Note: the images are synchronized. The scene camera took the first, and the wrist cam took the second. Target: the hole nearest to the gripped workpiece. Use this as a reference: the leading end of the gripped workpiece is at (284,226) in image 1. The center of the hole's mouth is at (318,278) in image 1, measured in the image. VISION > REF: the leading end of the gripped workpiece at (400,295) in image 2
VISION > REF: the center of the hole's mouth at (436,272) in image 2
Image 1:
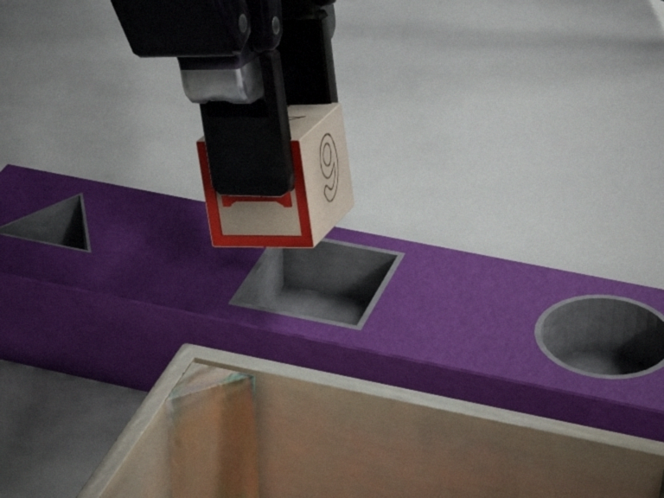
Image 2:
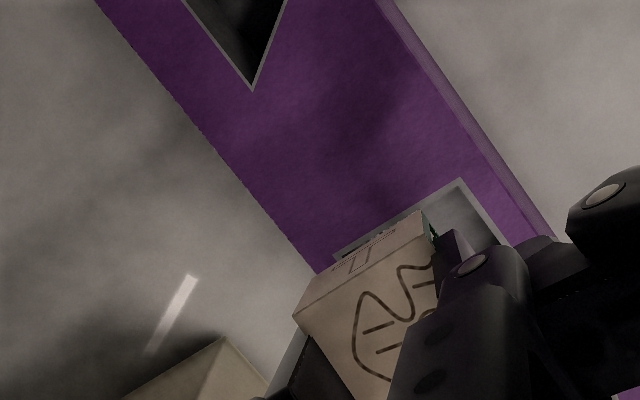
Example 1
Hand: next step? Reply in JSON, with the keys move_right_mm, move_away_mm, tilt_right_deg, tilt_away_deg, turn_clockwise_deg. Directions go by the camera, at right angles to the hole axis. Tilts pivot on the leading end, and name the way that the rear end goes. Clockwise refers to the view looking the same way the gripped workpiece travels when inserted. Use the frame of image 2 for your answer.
{"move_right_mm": 8.3, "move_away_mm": 3.6, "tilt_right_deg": -1, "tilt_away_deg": 14, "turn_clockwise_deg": -1}
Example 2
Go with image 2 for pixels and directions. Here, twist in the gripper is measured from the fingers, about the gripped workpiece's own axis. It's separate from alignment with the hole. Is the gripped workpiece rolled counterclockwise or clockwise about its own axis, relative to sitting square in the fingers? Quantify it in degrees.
clockwise, 1°
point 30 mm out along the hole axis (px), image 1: (317,184)
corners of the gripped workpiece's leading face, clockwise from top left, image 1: (212,246), (257,205), (354,206), (314,248)
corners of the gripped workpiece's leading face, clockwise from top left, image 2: (312,277), (421,207), (492,313), (381,378)
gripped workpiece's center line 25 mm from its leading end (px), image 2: (398,331)
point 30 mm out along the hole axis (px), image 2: (437,340)
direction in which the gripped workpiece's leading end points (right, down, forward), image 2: [0.14, -0.15, 0.98]
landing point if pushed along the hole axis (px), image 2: (403,258)
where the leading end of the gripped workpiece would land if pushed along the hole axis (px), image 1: (285,281)
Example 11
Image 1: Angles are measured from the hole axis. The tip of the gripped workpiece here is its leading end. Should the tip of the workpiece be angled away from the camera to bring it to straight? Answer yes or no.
yes
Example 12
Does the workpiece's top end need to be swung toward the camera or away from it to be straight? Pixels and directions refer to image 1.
The top end needs to be swung toward the camera.
